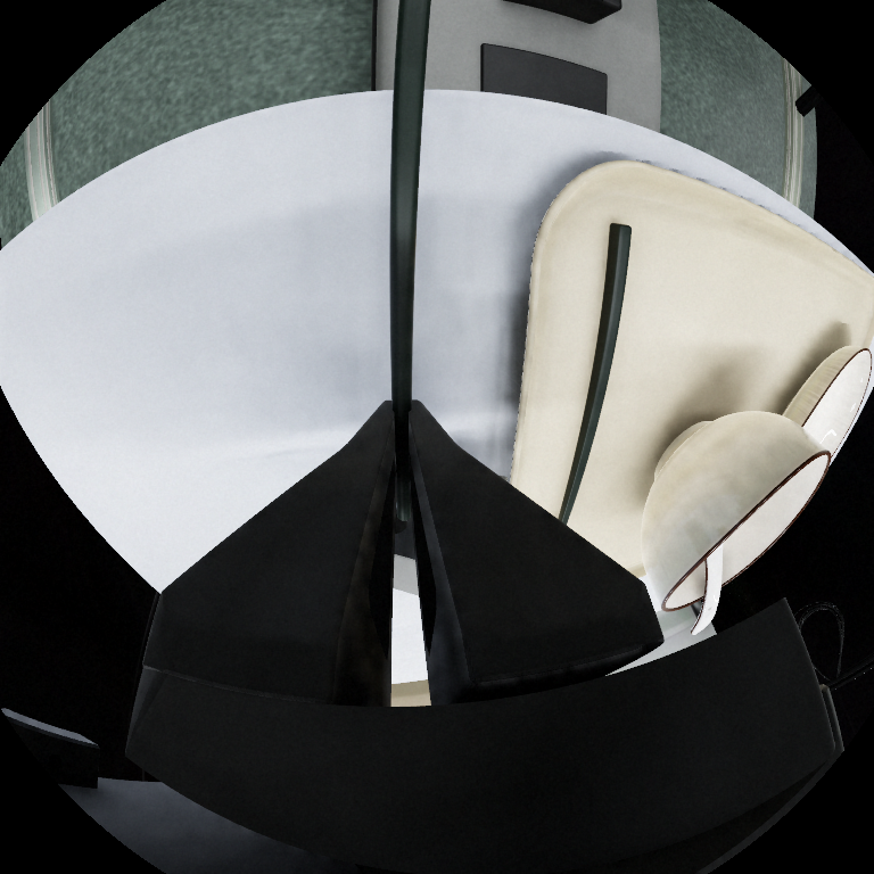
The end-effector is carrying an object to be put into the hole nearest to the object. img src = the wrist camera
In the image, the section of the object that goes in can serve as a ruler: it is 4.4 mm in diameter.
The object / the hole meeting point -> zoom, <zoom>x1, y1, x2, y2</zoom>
<zoom>350, 450, 470, 570</zoom>
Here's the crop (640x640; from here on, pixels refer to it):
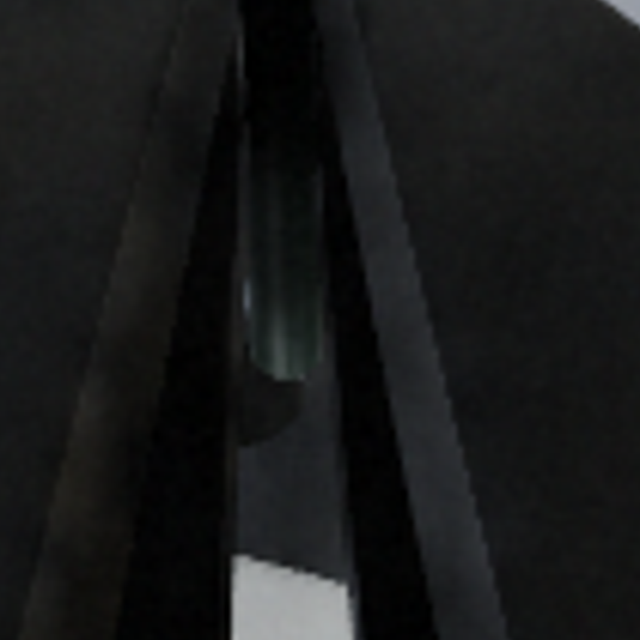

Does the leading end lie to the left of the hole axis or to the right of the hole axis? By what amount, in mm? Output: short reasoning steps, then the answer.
Leading end at (286, 357), hole at (238, 391)
Gap along the axis ≈ 3.7 mm
Pushed straight in, it lands at (293, 395)
Its miss has a component of 53.5 px right
Scale that way ≈ 16.53 px/mm
Offset = 53.5 / 16.53 = 3.2 mm
Final answer: Right, 3.2 mm

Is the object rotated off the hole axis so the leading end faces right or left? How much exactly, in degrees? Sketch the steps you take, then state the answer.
Leading end at (286, 357)
10 mm back along its center line: (283, 248)
If it were straight, that would be at (267, 246)
The difference has a component of 15.4 px right
At about 18.17 px/mm, that's 15.4 / 18.17 = 0.8 mm
Its rear end leans asin(0.8 / 10) = 5° that way, so its leading end points left
Final answer: Left, 5°

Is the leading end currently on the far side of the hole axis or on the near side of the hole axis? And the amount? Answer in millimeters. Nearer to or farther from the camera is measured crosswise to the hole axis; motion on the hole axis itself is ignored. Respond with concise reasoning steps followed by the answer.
Leading end at (286, 357), hole at (238, 391)
Gap along the axis ≈ 3.7 mm
Pushed straight in, it lands at (293, 395)
Its miss has a component of 13.5 px to the near side
Scale that way ≈ 12.89 px/mm
Offset = 13.5 / 12.89 = 1.0 mm
Final answer: Near side, 1.0 mm
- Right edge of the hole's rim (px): (306, 378)
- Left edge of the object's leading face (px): (250, 362)
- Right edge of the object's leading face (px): (323, 352)
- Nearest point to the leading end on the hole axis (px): (230, 353)
